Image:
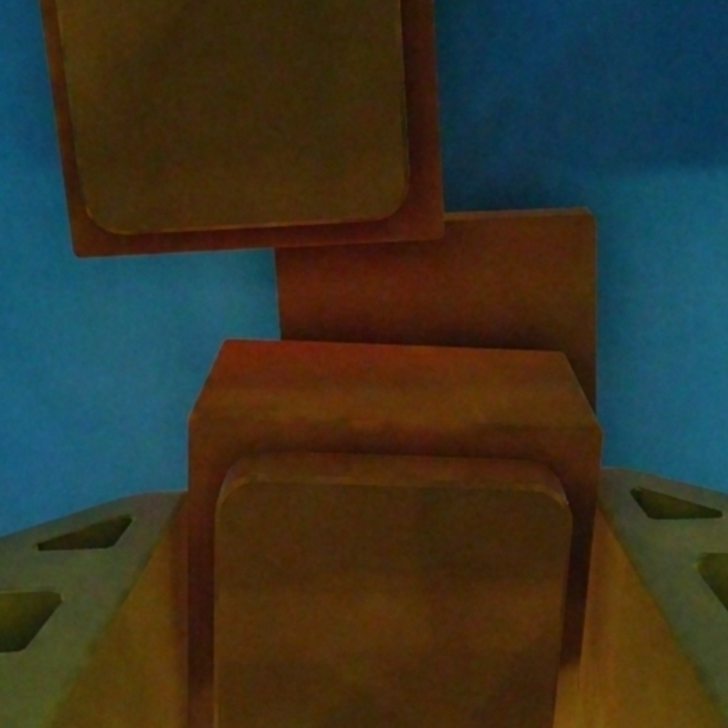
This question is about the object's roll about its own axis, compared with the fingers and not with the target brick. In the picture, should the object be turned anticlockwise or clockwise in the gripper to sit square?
anticlockwise
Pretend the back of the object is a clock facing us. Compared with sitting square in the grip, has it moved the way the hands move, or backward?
It has moved the way the hands move, 5°.
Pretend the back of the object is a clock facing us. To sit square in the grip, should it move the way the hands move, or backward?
It should move backward, 5°.
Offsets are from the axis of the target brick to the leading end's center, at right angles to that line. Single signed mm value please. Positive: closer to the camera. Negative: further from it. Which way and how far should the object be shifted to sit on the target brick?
-6.2
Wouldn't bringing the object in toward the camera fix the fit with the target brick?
No
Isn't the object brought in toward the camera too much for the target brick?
Yes
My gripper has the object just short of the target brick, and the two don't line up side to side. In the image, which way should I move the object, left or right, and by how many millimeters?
Right, 5.8 mm
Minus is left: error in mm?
-5.8 mm
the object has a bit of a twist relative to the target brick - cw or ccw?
cw
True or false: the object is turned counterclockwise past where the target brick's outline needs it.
False
